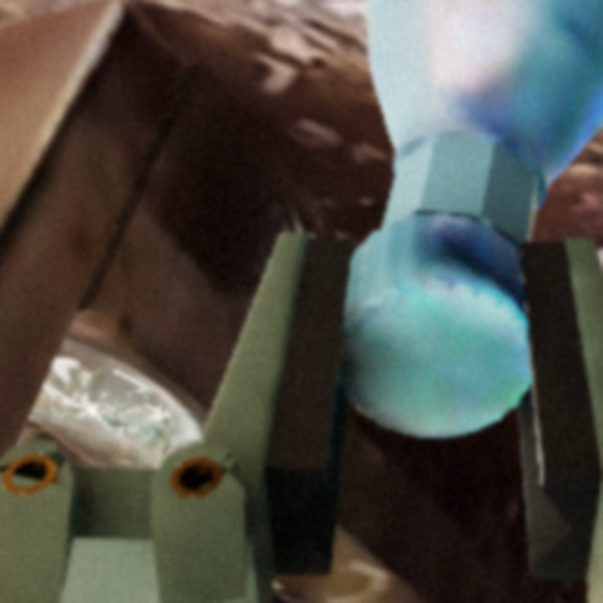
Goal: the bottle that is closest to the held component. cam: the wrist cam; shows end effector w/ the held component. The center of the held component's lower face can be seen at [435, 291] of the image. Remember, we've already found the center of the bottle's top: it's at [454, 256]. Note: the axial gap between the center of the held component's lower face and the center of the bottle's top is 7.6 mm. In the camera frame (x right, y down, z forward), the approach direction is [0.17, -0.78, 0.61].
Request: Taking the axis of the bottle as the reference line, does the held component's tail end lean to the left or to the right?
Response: right
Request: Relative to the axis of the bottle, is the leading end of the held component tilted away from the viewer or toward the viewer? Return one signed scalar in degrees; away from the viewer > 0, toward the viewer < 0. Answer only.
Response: 23
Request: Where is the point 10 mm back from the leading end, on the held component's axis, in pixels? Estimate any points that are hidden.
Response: [435, 328]
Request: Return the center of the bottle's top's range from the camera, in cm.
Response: 18.1 cm
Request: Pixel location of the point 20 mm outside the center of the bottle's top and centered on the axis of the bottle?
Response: [434, 357]
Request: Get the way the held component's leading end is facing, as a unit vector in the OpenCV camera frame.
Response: [0.01, -0.51, 0.86]
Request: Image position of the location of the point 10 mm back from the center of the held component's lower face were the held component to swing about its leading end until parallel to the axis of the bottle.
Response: [425, 343]
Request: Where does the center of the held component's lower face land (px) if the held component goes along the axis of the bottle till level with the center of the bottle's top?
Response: [443, 255]
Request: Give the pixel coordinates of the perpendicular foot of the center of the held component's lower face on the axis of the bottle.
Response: [446, 293]
